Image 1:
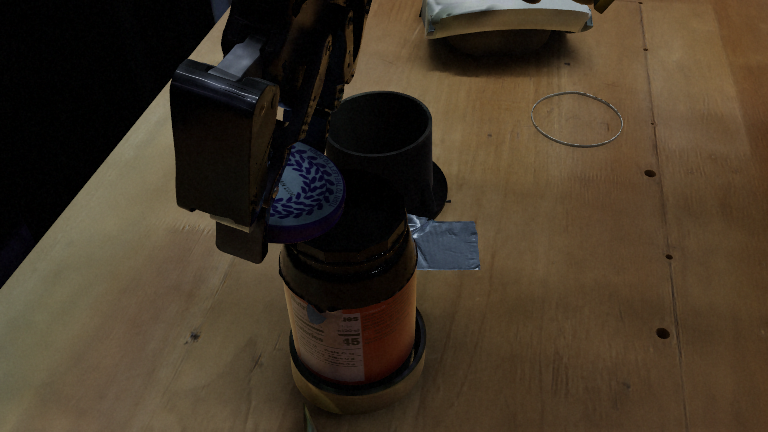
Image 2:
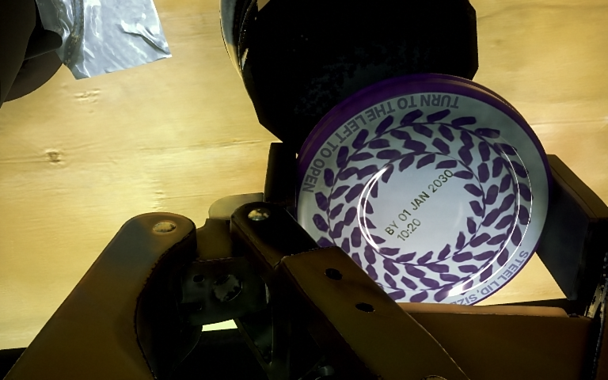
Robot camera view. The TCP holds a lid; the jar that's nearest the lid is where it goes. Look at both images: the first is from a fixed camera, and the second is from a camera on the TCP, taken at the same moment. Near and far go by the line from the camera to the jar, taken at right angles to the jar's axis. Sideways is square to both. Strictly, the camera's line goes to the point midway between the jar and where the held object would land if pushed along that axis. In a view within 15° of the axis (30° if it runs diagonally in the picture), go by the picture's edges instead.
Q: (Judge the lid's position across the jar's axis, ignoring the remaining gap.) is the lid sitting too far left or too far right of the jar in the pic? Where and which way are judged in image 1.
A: too far left
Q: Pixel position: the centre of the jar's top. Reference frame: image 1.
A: (344, 208)
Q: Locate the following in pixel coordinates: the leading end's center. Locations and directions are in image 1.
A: (274, 192)
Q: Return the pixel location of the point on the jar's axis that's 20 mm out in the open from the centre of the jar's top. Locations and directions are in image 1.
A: (342, 177)
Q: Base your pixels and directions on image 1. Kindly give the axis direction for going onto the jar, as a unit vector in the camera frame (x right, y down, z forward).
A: [0.02, 0.71, 0.70]
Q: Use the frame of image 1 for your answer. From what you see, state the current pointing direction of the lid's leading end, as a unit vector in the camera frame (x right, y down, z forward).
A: [-0.24, 0.72, 0.66]
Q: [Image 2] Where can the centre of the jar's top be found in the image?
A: (363, 69)
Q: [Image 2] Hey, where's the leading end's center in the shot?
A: (415, 197)
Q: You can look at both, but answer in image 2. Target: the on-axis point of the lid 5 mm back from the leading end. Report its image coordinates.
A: (419, 206)
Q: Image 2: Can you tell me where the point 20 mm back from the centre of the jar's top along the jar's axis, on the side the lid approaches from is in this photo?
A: (378, 110)
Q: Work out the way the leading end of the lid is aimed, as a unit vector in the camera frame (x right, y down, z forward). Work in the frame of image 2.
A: [0.00, -0.42, 0.91]
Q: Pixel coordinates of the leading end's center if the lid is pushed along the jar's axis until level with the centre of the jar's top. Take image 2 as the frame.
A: (401, 162)
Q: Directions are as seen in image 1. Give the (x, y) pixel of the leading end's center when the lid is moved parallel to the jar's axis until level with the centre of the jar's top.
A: (278, 217)
